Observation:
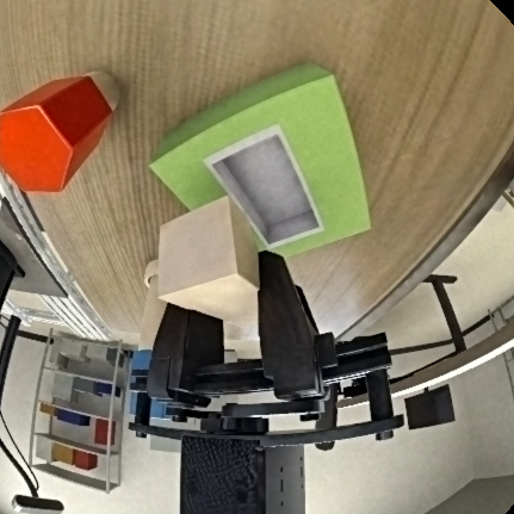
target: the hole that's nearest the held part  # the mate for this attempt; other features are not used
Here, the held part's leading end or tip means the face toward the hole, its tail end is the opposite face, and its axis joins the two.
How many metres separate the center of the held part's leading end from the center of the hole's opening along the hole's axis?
0.0352 m
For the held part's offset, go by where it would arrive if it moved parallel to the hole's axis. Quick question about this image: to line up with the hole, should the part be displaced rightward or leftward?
It should be displaced rightward.
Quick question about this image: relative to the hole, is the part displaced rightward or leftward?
It's displaced leftward.
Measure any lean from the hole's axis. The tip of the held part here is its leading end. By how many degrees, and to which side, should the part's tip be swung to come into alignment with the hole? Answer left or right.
4 degrees, right
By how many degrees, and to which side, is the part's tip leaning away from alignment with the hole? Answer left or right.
4 degrees, left
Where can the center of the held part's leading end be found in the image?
[233, 247]
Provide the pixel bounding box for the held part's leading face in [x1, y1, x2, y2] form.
[159, 193, 285, 278]
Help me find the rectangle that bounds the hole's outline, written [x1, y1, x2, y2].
[211, 133, 319, 244]
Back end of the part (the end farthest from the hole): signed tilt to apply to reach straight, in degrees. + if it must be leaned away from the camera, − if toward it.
-10°
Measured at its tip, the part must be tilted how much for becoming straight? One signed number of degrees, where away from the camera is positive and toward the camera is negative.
+10°
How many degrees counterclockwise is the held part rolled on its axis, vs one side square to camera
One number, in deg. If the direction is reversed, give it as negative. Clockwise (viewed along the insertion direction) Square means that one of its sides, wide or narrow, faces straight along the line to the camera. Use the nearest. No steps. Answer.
+25
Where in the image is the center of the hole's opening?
[272, 198]
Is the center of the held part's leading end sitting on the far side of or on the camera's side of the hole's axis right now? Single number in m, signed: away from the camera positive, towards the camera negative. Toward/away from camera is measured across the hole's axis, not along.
-0.0028
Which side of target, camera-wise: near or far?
Near.
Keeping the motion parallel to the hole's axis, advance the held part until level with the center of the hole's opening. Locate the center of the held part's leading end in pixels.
[233, 197]
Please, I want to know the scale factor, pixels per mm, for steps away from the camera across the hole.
1.4
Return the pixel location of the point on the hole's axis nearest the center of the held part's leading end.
[281, 247]
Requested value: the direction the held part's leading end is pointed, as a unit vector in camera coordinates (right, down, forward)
[-0.11, -0.89, 0.44]
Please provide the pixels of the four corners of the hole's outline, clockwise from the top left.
[211, 164], [277, 133], [319, 226], [268, 244]
